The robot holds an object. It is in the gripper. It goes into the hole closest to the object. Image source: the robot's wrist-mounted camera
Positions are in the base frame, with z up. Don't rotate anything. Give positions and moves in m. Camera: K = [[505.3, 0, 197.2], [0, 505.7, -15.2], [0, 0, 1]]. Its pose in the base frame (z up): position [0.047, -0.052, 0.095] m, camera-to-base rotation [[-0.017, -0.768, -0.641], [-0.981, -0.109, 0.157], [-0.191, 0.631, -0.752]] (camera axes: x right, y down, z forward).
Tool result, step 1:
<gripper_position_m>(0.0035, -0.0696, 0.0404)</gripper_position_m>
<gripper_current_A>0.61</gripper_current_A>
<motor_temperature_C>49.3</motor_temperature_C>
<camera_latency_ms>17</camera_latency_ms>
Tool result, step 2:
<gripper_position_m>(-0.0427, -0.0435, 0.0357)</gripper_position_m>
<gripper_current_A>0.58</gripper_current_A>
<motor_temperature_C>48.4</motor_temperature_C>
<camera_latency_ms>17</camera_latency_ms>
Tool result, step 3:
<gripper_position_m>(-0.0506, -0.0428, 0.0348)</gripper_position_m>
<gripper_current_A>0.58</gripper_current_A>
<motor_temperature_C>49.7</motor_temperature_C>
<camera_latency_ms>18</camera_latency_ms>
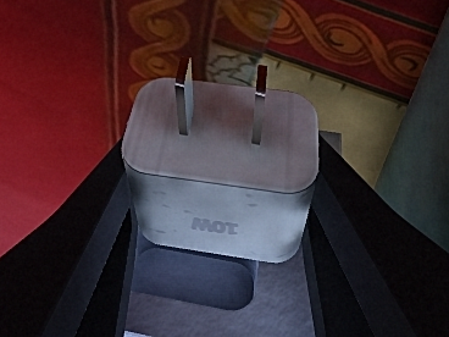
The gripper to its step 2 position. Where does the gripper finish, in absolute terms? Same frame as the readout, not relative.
(-0.0427, -0.0435, 0.0357)
